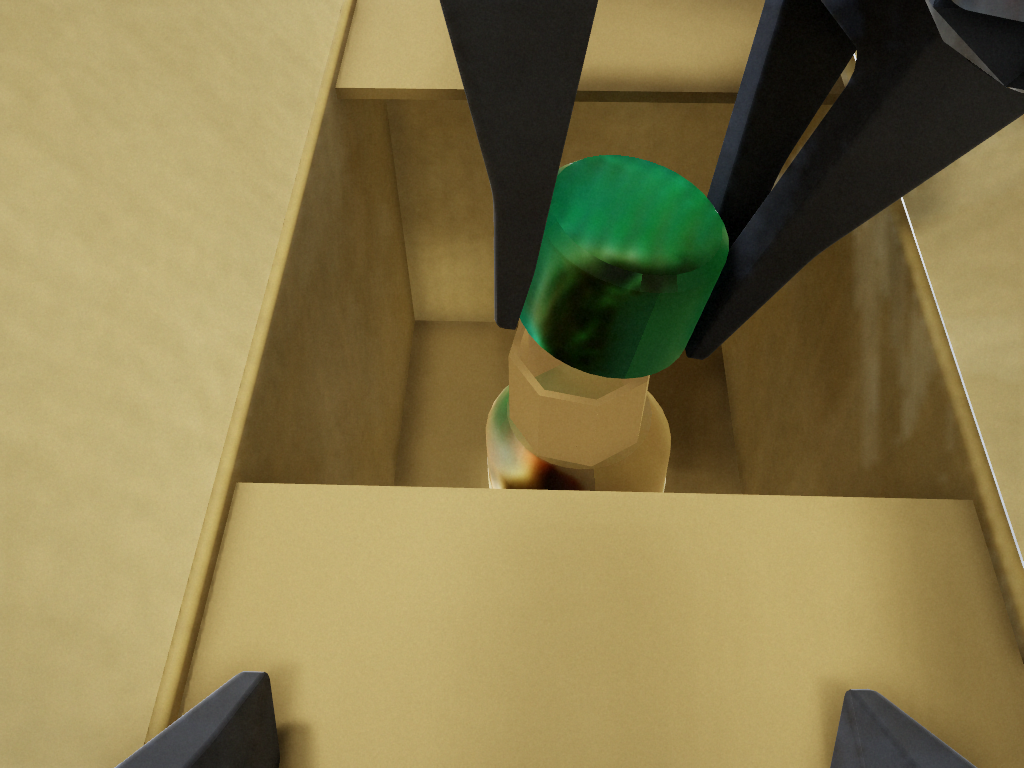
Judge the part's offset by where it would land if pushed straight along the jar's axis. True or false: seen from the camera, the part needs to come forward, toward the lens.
True
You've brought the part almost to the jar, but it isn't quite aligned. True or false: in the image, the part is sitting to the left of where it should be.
False
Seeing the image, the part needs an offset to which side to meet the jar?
The left
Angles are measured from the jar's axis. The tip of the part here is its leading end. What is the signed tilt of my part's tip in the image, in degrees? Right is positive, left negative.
-10.9°
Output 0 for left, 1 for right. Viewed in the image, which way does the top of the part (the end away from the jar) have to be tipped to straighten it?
0
